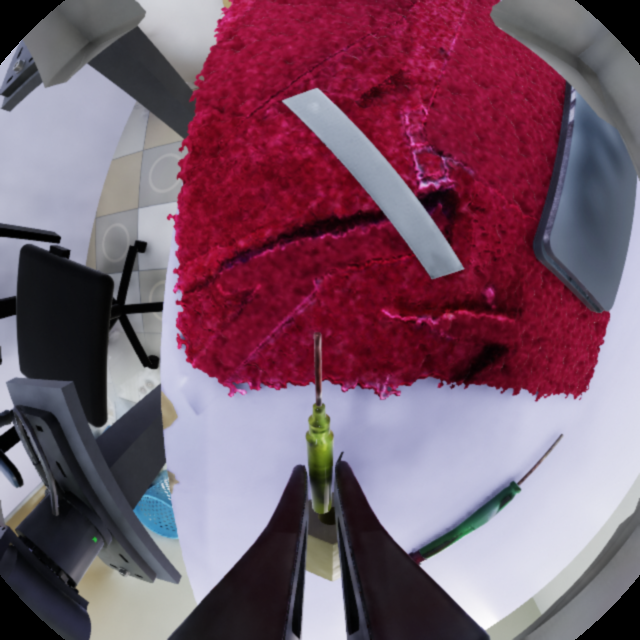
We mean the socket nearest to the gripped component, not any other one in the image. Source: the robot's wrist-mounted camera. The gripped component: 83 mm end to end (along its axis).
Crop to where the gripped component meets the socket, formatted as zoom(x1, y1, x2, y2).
zoom(270, 460, 400, 590)
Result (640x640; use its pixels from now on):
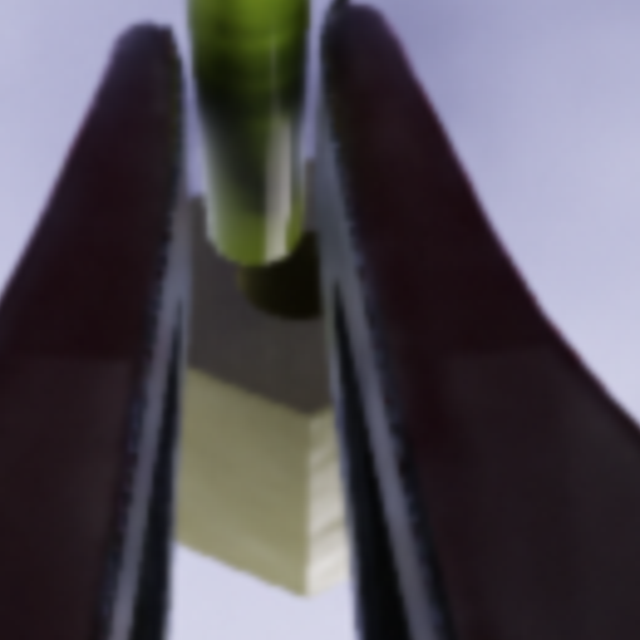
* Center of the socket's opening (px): (301, 275)
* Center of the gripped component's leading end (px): (255, 229)
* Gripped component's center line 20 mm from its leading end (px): (251, 110)
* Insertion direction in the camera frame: [0.02, 0.98, 0.21]
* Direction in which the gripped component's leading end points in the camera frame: [0.02, 0.92, 0.40]
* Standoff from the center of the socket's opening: 13 mm
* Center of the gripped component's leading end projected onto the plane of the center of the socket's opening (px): (258, 311)
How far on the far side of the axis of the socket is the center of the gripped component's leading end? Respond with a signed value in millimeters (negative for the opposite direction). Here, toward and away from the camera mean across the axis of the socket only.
-5
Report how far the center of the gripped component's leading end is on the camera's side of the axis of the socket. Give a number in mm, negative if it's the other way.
5
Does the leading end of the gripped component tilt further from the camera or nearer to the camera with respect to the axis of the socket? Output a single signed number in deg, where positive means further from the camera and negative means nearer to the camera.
12
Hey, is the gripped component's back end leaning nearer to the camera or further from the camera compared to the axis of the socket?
Nearer
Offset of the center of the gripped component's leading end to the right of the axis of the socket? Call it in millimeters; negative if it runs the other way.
-4
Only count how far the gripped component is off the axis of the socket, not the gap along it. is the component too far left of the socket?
yes
